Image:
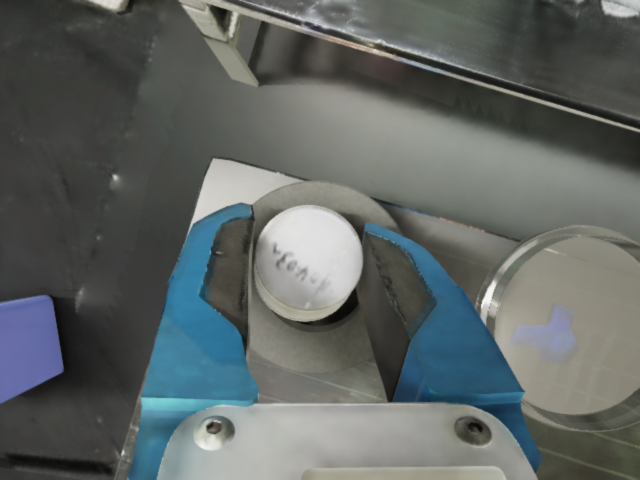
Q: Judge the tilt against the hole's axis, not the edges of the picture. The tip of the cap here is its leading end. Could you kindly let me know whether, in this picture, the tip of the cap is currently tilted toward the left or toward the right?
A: The tip is tilted toward the left.
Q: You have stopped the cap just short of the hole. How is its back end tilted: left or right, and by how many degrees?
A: Right, 8°
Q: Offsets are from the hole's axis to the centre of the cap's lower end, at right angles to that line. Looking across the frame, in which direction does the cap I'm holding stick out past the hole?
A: To the left.
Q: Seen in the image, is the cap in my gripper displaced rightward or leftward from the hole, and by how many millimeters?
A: Leftward, 3.7 mm
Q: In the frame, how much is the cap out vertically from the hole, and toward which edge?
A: 3.8 mm, toward the top edge
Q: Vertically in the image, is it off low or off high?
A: High
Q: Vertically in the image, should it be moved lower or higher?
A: Lower
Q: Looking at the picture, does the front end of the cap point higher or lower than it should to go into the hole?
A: lower
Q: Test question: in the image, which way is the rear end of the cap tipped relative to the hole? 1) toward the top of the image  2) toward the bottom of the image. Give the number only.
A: 1
